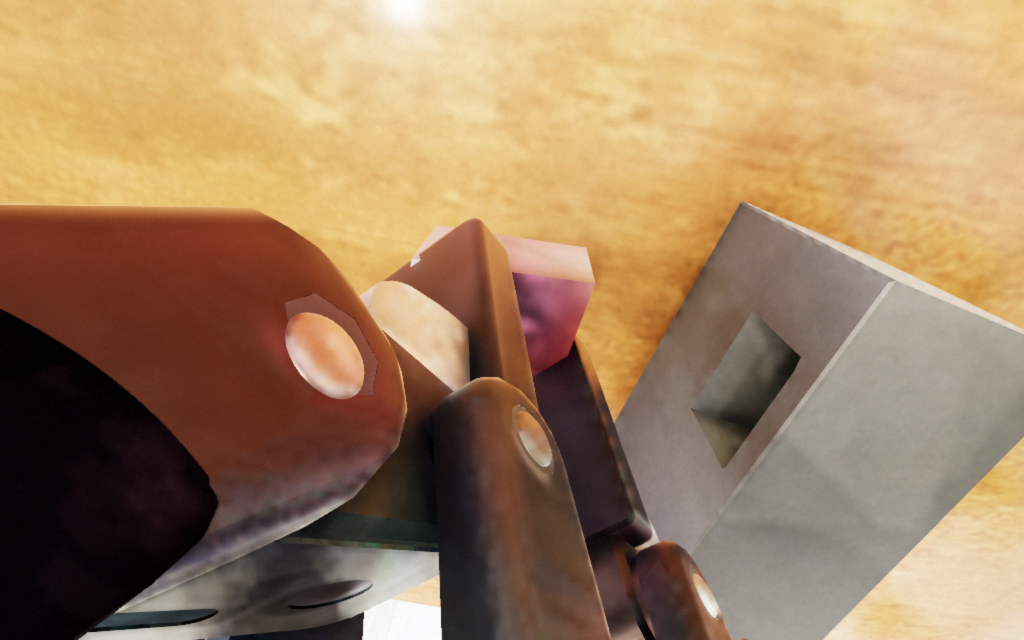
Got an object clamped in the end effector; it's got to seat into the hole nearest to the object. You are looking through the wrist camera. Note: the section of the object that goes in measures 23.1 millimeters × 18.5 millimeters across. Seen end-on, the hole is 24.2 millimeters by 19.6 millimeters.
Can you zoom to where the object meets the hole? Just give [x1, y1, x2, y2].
[430, 90, 870, 530]
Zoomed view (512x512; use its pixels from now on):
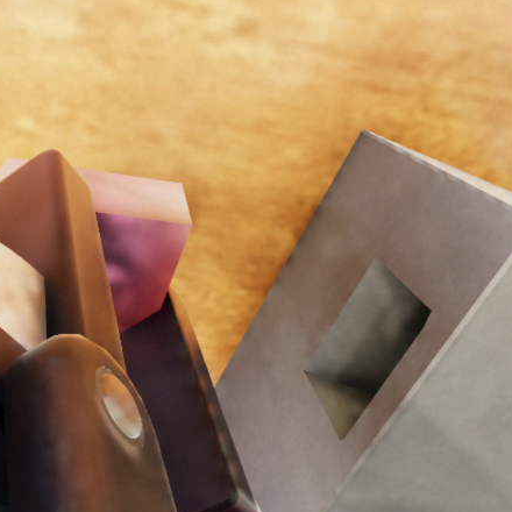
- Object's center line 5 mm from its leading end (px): (127, 264)
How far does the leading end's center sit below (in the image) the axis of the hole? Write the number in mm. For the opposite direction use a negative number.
0.2
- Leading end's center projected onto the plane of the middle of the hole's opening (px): (367, 350)
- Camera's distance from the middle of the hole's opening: 10.5 cm
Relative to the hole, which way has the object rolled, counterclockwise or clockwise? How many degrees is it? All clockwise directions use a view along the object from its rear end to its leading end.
Clockwise, 1.3°
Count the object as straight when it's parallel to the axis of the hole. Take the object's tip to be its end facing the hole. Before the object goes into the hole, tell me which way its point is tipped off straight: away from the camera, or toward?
Toward
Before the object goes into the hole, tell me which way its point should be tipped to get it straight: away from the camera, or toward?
Away
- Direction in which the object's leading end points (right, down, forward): [0.96, 0.27, 0.07]
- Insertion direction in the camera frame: [0.93, 0.34, 0.13]
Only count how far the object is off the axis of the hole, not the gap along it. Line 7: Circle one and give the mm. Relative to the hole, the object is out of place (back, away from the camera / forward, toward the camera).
Forward, toward the camera, 2.4 mm
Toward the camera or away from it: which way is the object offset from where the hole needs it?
Toward
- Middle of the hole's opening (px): (359, 345)
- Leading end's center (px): (160, 273)
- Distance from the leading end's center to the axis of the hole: 2.4 mm
